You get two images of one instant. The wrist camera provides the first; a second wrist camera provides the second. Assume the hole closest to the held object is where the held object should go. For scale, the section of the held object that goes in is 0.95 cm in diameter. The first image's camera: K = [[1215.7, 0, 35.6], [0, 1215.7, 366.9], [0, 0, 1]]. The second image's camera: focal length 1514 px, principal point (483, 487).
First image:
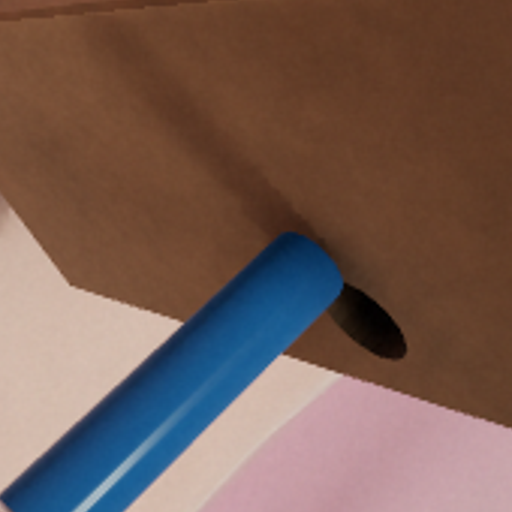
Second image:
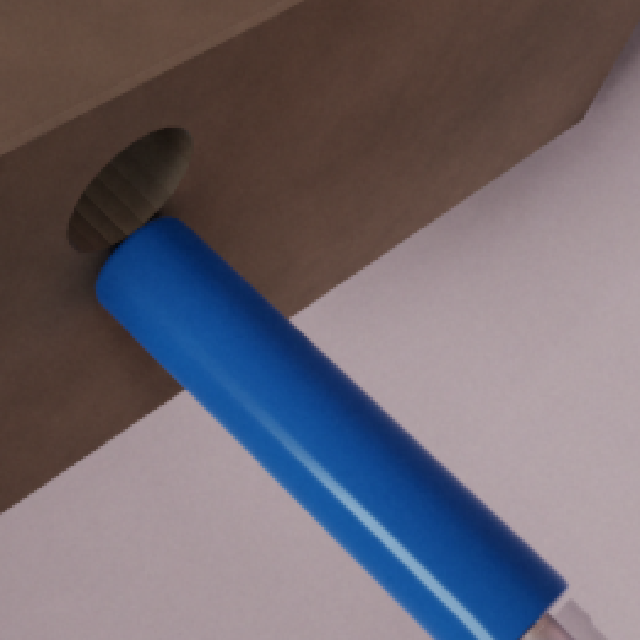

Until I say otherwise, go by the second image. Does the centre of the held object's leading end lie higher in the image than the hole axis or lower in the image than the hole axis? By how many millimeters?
lower, 3.2 mm

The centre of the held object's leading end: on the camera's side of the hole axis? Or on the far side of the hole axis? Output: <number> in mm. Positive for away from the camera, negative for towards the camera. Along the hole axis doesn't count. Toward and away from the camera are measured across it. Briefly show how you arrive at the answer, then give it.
The second image: leading end at (133, 254), hole at (131, 190)
The first image: leading end at (314, 259), hole at (362, 320)
Let g be the gap along the axis, d the offset away from the second image's camera, and s the offset downward in the second image
s ≈ 3.2 mm
In the second image it looks 3.4 mm out along the axis: 0.92 g + 0.4 d - 0.01 s = 3.4
In the first image it looks -7.8 mm across the axis (right is positive): -1.0 d + 0.07 s = -7.8
Solving: g = 0.2 mm, d = 8.0 mm
Final answer: 8.0

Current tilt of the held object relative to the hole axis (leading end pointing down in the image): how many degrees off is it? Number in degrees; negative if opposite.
1

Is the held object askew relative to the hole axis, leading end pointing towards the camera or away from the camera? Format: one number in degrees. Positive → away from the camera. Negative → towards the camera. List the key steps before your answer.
If it were straight, the held object would be seen about 68° from end-on
It's seen about 69° from end-on
Its rear end leans 69 - 68 = 1° away from the camera, so its leading end points towards the camera
Final answer: -1
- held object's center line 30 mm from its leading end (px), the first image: (108, 458)
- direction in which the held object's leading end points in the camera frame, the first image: [0.72, -0.67, 0.18]
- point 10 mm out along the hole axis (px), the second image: (229, 287)
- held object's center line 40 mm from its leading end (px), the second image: (515, 625)
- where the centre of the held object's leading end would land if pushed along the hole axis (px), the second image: (132, 253)
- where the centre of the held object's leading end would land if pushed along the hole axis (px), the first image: (315, 258)

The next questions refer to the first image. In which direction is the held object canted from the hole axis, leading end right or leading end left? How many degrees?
right, 1 degree
